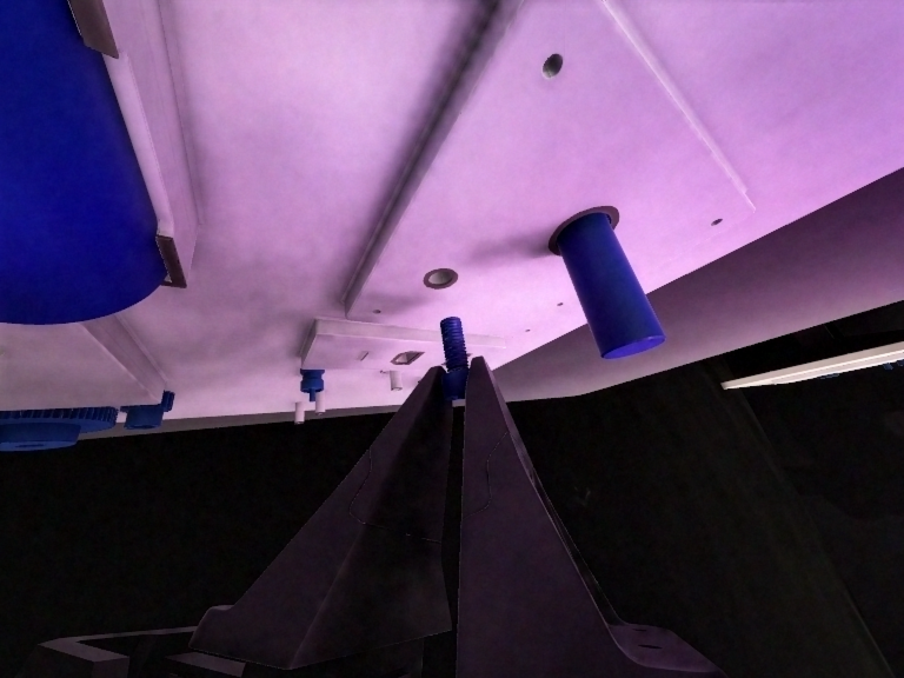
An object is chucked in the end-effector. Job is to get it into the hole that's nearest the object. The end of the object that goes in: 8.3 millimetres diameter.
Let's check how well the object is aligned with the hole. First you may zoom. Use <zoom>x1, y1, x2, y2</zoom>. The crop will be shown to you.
<zoom>330, 190, 530, 390</zoom>
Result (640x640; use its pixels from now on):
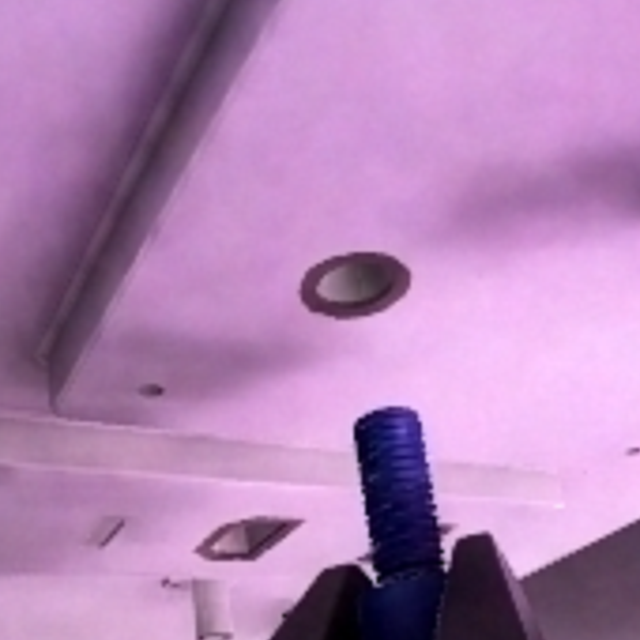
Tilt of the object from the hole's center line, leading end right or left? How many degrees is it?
Right, 1°
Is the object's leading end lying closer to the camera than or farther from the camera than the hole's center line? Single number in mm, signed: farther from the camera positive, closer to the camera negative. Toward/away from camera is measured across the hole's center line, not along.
9.4
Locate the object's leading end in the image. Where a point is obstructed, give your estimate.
[386, 421]
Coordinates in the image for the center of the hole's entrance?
[355, 287]
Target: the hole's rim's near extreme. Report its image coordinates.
[351, 264]
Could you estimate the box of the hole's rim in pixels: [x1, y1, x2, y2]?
[316, 263, 394, 309]
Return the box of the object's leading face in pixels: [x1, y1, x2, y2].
[352, 406, 420, 436]
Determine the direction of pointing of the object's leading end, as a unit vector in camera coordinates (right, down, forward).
[-0.16, -0.93, 0.34]
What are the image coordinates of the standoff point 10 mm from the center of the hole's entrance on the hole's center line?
[369, 364]
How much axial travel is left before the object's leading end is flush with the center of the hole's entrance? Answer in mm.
12.7 mm
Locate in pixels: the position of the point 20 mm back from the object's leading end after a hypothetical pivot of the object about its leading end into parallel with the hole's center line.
[417, 585]
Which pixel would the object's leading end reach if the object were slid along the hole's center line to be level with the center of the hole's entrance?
[369, 328]
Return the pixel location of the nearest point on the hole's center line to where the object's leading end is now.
[373, 386]
